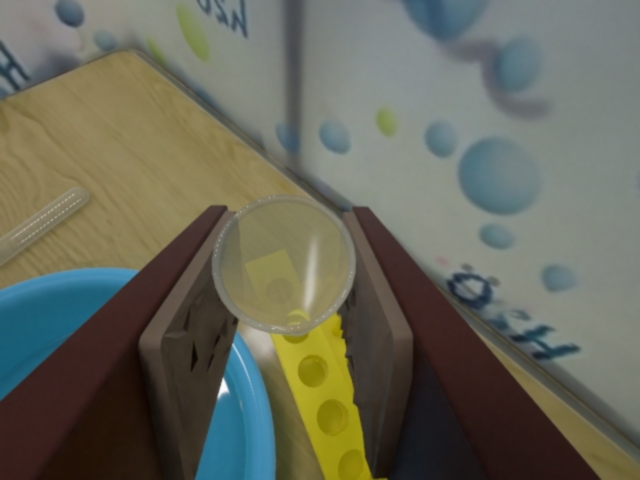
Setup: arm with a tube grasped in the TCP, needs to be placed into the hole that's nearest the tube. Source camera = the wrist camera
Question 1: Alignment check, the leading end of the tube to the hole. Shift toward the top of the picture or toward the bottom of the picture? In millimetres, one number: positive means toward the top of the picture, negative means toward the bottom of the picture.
-3.5

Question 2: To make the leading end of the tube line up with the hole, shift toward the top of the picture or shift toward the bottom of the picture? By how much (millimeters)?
down, 3.5 mm

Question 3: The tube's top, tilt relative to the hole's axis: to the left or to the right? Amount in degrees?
left, 1°

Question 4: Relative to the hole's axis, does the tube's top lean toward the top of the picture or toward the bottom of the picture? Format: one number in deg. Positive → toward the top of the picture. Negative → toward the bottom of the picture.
-11
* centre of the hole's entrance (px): (295, 328)
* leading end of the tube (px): (298, 322)
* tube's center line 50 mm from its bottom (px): (297, 318)
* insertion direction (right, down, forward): [-0.08, 0.46, 0.88]
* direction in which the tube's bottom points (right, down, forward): [-0.05, 0.29, 0.96]

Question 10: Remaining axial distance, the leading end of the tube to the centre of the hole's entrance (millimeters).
Hard to tell from nearly end-on: about 0 to 12 mm. A look from the side would settle it.
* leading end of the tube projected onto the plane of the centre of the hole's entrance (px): (298, 323)
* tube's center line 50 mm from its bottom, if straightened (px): (300, 302)
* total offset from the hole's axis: 4.0 mm
